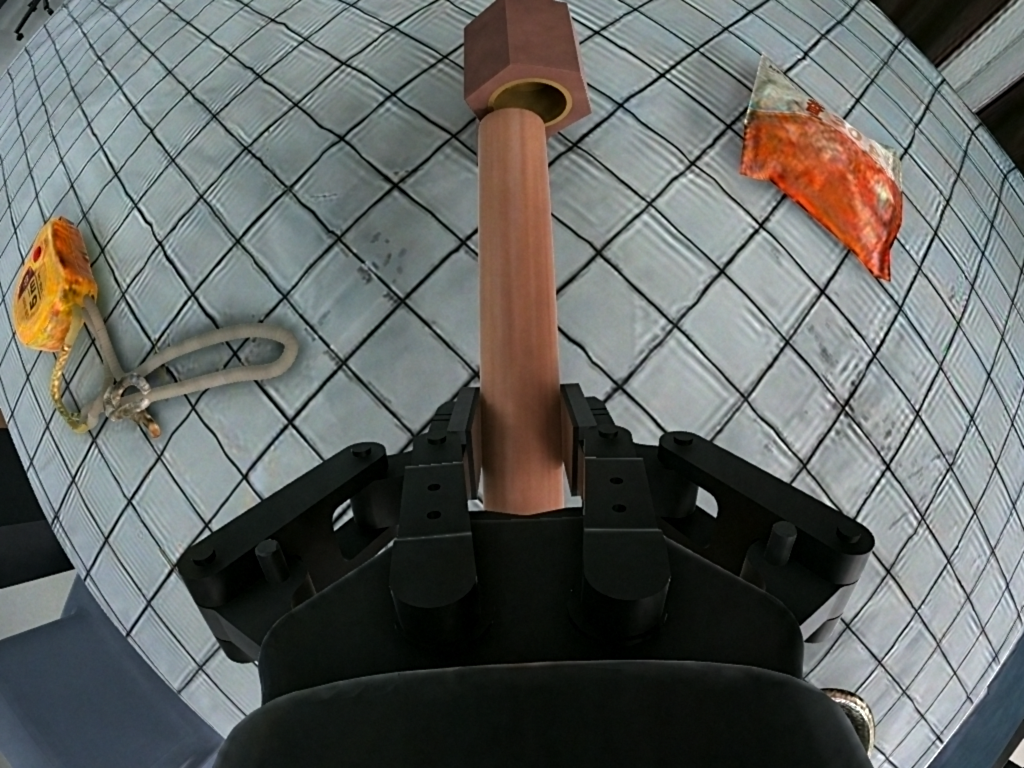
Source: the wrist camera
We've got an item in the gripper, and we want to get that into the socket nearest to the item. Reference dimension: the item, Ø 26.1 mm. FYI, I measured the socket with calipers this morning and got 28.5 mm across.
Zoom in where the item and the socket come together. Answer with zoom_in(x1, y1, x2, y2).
zoom_in(290, 30, 650, 390)
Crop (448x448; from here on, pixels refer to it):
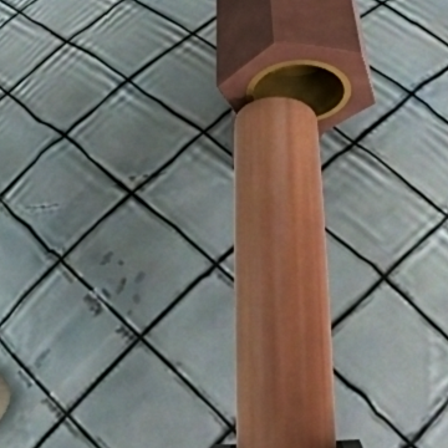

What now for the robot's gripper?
Move the item 0.8 cm right and 0.7 cm to the near side. Then slide it straight in.

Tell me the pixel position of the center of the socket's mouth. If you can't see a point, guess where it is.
(298, 93)

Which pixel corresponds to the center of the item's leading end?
(275, 120)

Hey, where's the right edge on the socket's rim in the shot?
(344, 91)

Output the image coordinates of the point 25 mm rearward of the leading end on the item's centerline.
(278, 183)

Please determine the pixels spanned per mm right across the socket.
3.2

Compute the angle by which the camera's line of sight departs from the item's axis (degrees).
51°

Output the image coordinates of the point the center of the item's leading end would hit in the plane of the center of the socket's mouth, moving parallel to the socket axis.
(275, 108)
